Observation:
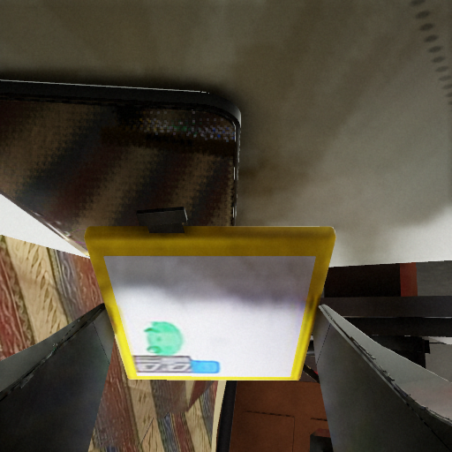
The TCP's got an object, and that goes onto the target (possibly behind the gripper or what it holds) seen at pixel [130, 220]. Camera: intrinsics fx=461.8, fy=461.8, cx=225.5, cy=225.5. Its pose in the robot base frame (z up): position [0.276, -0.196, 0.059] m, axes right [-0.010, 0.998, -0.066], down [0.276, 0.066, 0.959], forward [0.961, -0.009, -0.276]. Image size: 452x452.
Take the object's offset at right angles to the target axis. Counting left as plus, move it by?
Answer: 29.7 mm

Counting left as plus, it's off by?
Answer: -29.7 mm
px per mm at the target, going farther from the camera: 0.8
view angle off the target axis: 74 deg

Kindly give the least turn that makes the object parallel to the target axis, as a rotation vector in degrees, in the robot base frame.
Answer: [3, 28, 0]
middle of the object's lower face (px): (212, 310)

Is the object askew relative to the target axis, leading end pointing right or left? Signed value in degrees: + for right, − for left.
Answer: 1

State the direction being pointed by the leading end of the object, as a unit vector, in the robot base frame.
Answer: [0.47, -0.04, -0.88]

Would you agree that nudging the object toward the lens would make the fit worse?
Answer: Yes

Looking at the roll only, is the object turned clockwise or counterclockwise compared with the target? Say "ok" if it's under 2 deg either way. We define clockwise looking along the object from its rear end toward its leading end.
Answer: ok
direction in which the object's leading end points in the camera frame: [0.01, -0.72, 0.70]
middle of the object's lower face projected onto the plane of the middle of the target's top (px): (218, 226)

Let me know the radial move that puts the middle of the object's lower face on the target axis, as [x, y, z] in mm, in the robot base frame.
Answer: [0.5, -30.0, 0.0]

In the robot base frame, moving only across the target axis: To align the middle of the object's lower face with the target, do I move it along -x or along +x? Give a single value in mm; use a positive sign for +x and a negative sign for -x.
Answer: 0.5

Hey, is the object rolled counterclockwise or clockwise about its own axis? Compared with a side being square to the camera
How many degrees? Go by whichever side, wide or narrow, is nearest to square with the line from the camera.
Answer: 2 deg counterclockwise
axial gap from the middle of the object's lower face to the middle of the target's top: 28.4 mm

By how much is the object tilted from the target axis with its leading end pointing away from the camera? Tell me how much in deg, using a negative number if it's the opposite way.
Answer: 28

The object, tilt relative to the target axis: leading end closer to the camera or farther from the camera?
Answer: farther
